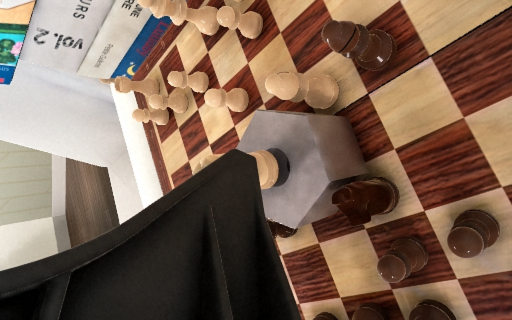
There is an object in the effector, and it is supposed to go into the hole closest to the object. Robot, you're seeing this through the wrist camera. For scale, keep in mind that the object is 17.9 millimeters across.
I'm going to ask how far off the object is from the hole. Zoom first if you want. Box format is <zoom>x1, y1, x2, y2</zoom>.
<zoom>220, 110, 320, 210</zoom>
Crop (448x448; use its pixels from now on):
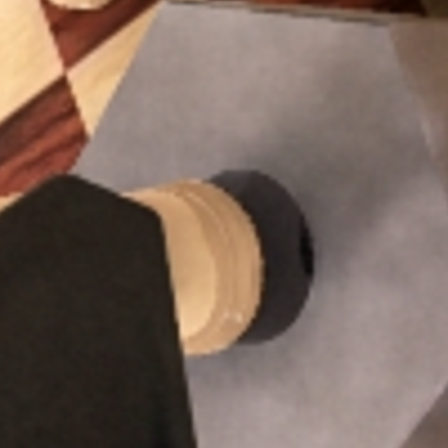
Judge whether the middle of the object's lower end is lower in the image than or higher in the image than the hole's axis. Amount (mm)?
0.4 mm lower
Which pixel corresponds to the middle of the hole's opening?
(242, 256)
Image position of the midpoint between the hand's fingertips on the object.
(49, 229)
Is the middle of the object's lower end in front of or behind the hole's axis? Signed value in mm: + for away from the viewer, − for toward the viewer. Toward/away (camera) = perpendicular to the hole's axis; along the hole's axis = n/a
1.8
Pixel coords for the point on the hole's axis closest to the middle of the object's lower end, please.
(212, 260)
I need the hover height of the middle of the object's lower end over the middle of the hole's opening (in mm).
4.9
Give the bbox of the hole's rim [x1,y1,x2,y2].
[177, 168, 313, 343]
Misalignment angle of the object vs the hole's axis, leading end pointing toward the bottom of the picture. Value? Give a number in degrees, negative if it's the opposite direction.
0.4
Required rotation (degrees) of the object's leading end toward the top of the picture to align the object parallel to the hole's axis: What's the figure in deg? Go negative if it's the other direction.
0.4
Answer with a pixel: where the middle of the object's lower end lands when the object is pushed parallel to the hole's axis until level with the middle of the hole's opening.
(230, 262)
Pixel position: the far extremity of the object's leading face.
(139, 274)
